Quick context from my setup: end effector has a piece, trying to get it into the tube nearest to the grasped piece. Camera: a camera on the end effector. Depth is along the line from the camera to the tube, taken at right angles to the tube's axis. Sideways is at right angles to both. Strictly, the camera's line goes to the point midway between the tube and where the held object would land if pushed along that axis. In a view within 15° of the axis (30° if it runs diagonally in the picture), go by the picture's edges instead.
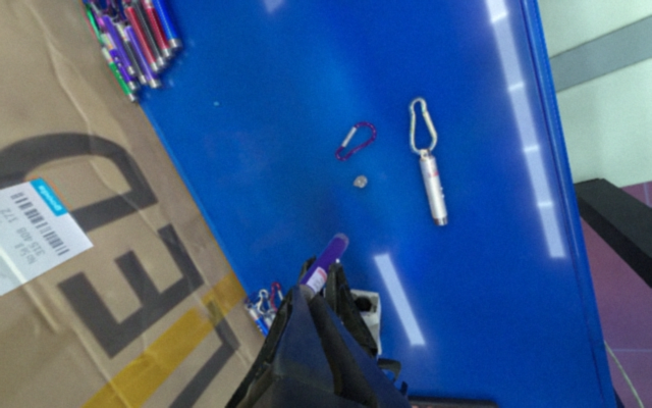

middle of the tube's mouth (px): [305, 292]
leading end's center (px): [303, 295]
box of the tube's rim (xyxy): [296, 285, 313, 300]
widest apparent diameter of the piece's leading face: 15 px
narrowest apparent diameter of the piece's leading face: 11 px
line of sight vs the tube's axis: 50°
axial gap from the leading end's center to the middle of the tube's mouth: 0.0024 m
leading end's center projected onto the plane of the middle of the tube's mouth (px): [304, 293]
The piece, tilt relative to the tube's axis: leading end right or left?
left
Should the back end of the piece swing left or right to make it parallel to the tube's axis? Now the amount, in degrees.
left, 23°
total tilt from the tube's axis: 25°
